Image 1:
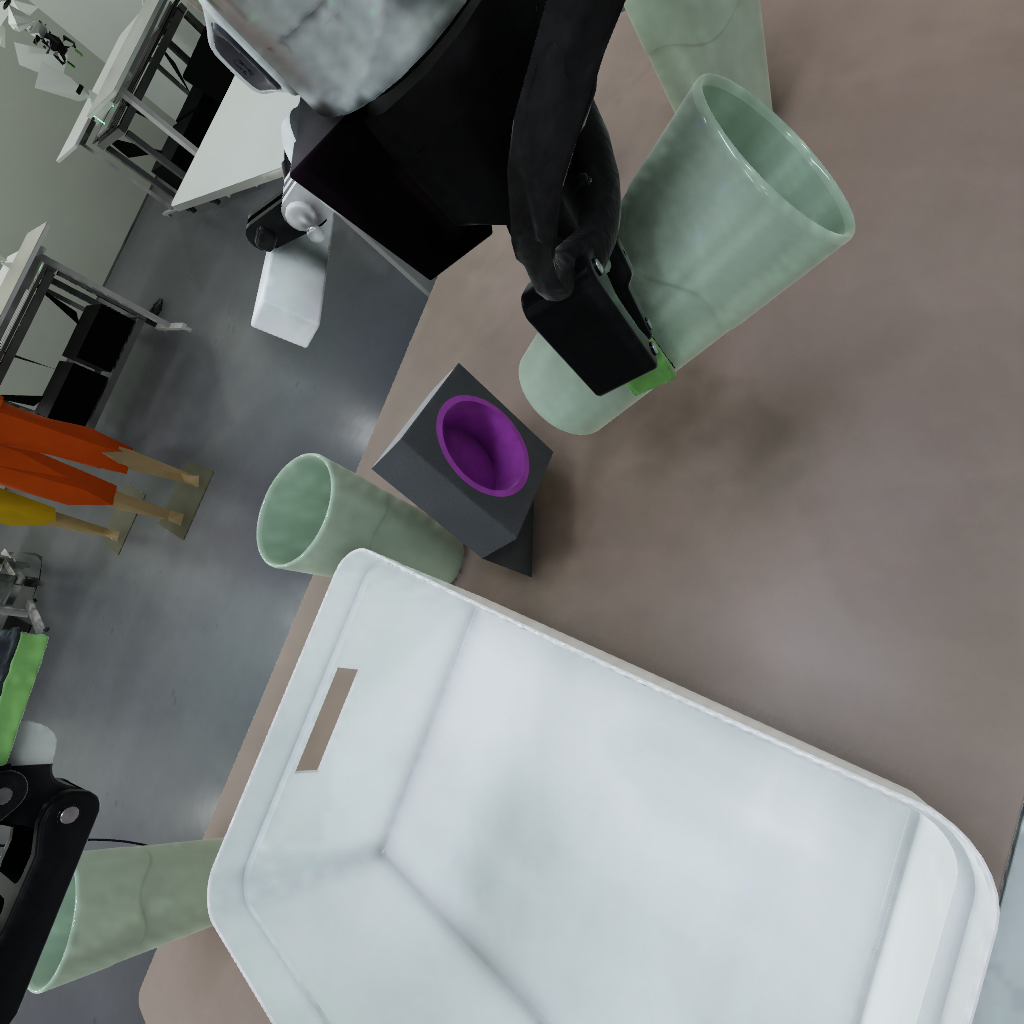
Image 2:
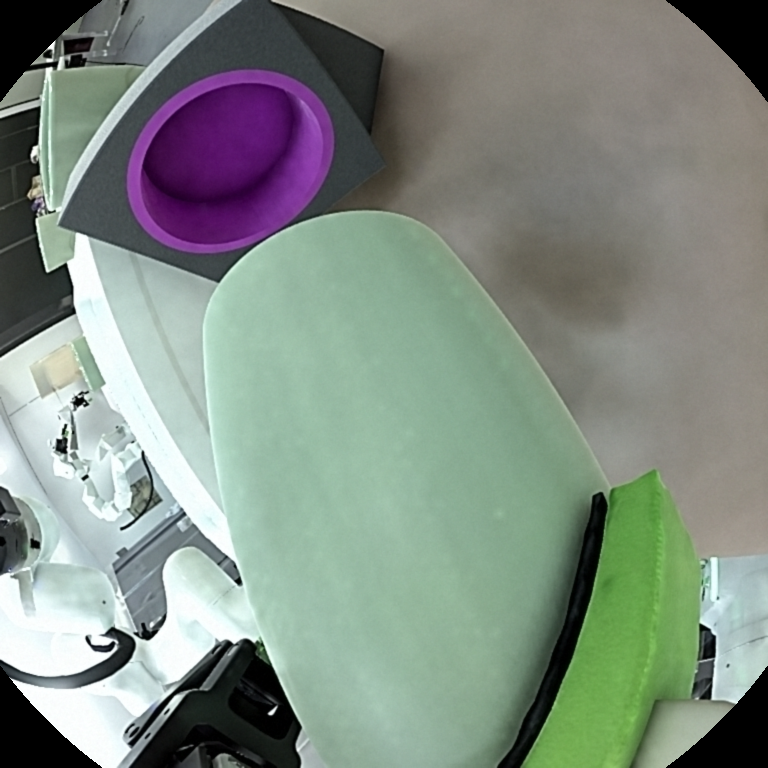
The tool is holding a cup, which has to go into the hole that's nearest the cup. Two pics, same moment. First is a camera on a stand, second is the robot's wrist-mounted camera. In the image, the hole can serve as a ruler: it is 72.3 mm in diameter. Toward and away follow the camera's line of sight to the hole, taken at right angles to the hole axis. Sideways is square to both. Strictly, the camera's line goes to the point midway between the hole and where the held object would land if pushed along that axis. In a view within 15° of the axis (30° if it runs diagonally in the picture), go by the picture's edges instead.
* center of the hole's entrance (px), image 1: x=485, y=444
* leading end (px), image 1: x=562, y=391
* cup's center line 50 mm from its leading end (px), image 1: x=612, y=338
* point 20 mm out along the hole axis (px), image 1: x=502, y=431
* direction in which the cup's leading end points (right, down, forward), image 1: [-0.48, 0.42, 0.77]
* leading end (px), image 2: x=332, y=313
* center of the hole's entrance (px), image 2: x=235, y=172
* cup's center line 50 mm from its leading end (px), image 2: x=410, y=502
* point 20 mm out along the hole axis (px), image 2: x=248, y=197
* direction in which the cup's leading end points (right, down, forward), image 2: [-0.38, -0.86, 0.34]
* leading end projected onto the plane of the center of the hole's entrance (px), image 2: x=250, y=172
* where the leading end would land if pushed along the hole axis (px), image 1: x=492, y=446
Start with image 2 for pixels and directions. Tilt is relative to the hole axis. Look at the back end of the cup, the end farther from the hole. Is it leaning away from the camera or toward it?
Toward it
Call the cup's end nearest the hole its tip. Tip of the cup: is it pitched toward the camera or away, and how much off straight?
Away, 6.3°
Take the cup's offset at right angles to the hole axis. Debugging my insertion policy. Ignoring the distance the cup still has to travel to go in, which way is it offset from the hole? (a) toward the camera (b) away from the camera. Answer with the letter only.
b
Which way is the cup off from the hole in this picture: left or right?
right
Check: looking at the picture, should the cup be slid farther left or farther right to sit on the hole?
Farther left
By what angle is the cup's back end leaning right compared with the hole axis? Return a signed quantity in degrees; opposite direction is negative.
-7.2
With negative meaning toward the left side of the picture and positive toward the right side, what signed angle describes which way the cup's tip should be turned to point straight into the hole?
-7.2°
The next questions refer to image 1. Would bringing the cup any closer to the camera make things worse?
No
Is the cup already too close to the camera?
No
